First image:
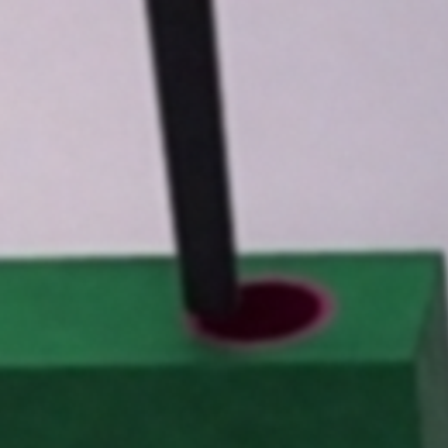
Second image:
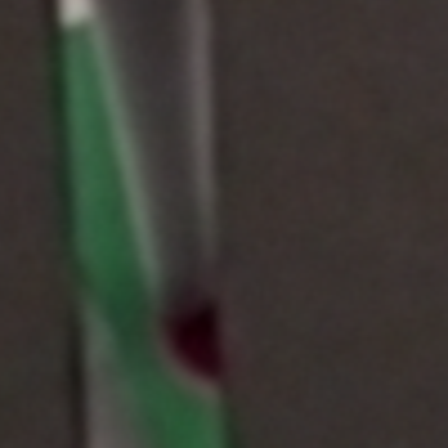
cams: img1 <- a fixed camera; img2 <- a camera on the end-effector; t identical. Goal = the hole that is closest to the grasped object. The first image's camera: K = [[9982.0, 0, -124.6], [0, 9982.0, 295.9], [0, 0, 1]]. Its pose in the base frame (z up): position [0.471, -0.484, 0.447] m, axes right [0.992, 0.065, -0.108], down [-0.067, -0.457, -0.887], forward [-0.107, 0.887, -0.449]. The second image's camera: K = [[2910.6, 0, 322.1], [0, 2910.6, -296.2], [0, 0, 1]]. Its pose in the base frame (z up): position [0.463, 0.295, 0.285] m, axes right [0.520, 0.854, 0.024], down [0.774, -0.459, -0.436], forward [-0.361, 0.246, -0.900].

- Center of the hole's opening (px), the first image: [259, 311]
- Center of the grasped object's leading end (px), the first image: [212, 311]
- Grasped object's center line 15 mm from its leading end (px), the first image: [196, 165]
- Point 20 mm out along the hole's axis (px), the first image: [238, 115]
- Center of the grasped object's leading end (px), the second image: [182, 288]
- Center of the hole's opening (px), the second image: [233, 316]
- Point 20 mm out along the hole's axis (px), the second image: [232, 255]
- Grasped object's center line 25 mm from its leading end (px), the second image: [173, 209]
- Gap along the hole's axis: 0.17 cm
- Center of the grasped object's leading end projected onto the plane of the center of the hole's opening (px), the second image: [182, 293]
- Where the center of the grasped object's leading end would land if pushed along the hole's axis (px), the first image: [214, 328]

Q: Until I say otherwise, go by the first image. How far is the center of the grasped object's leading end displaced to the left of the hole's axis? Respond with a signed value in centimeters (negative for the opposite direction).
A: +0.42

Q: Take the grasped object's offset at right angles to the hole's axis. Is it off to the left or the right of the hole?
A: left

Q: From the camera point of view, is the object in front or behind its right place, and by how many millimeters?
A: In front, 2.4 mm

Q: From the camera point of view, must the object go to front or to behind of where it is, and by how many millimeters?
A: To behind, 2.4 mm

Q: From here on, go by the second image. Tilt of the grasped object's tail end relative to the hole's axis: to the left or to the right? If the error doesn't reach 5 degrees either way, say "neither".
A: neither

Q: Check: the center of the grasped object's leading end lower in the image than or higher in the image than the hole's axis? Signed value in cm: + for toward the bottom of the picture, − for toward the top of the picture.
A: -0.20

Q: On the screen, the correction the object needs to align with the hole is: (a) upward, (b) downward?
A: (b) downward
